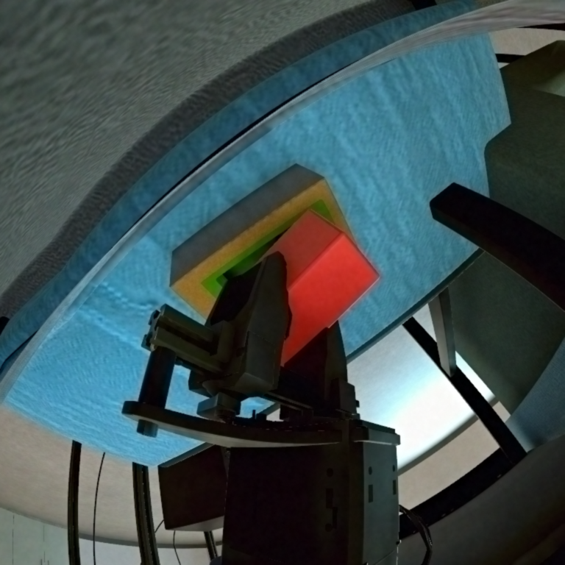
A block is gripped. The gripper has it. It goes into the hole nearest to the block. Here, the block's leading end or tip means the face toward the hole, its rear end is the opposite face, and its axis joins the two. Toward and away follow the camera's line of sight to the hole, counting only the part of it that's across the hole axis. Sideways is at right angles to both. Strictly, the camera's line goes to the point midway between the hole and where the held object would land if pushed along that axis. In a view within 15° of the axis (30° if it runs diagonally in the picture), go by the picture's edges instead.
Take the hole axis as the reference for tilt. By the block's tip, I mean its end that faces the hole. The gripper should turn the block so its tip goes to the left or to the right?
So the tip goes to the right.
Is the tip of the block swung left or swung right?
It's swung left.
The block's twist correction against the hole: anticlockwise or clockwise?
The twist correction is clockwise.
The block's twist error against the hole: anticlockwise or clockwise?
The twist error is anticlockwise.
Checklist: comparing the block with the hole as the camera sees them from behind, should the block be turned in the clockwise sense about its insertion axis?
Yes
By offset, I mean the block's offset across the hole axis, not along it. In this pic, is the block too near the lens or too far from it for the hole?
Too near
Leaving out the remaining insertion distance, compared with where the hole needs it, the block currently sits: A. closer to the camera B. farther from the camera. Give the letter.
A
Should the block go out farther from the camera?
Yes
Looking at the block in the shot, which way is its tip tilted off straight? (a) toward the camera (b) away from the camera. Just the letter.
b
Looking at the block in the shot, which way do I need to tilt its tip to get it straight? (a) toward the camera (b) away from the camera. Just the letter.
a
